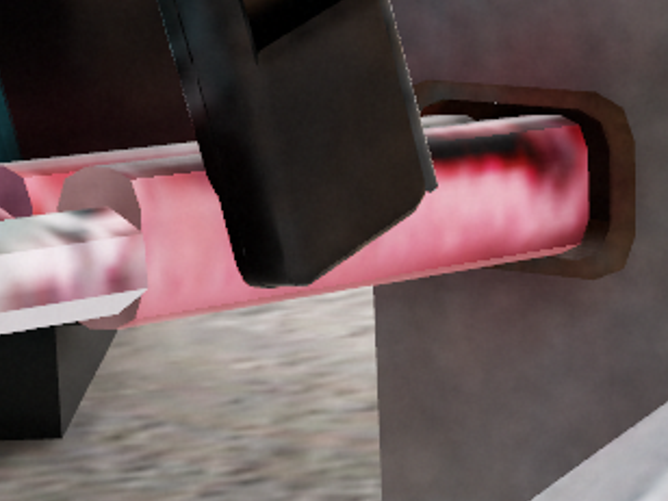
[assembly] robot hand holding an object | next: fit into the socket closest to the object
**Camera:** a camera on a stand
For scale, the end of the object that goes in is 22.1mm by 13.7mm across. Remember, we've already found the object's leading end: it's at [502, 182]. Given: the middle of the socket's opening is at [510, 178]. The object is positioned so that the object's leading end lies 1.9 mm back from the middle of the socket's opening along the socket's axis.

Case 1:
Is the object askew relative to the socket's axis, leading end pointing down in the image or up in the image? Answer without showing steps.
Down

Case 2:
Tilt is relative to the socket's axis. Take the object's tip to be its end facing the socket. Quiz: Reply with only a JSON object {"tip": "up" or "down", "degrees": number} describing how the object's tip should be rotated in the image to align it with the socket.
{"tip": "up", "degrees": 6}

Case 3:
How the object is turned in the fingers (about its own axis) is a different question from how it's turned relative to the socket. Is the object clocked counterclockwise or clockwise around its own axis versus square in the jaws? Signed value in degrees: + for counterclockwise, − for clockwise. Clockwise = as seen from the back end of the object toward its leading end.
0

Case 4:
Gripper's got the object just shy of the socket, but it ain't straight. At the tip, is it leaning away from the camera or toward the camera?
Toward

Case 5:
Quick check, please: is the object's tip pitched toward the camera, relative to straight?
Yes

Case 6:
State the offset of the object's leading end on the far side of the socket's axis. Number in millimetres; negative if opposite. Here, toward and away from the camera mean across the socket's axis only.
-0.2

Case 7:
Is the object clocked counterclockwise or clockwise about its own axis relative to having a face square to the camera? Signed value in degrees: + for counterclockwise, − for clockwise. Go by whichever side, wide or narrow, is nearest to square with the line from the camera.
-7

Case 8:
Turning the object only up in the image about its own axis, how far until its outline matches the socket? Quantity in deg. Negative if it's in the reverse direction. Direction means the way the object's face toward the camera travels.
-4

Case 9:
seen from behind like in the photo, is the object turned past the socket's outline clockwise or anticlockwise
anticlockwise

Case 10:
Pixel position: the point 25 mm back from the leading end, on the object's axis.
[339, 206]

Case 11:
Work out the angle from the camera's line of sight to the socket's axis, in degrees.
35

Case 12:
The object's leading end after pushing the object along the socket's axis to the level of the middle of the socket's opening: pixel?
[512, 179]
